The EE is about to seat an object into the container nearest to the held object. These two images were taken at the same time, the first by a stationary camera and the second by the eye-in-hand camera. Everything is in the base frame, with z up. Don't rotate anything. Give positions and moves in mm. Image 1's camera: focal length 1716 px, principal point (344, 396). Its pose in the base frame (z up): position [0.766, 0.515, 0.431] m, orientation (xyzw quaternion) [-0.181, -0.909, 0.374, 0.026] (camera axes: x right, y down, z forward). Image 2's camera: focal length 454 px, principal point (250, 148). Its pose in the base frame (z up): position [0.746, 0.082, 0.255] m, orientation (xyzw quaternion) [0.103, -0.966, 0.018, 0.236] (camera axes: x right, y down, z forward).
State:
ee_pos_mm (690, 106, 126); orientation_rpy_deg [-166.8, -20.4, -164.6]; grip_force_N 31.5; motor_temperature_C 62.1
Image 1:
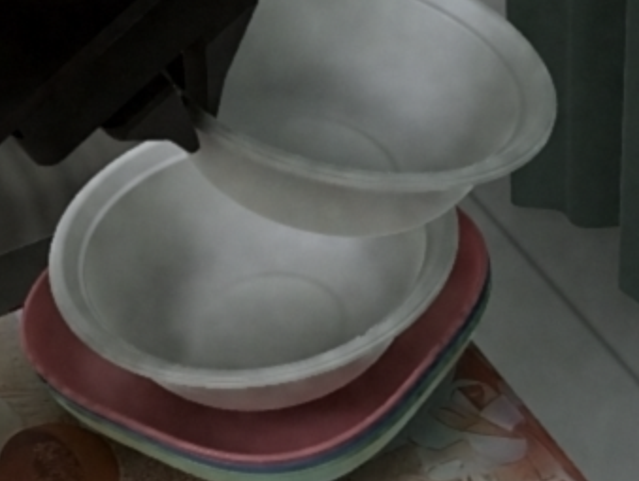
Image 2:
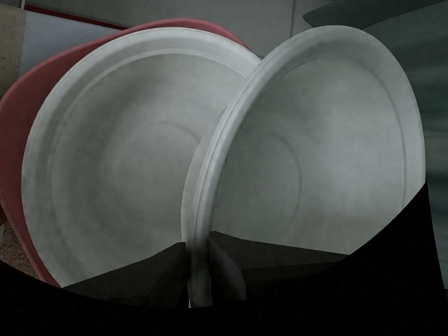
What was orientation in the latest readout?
[-166.8, -20.4, -164.6]

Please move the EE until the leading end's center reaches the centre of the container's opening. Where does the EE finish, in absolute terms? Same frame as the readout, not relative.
(714, 106, 105)

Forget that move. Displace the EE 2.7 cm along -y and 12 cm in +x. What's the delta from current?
(120, -27, 0)
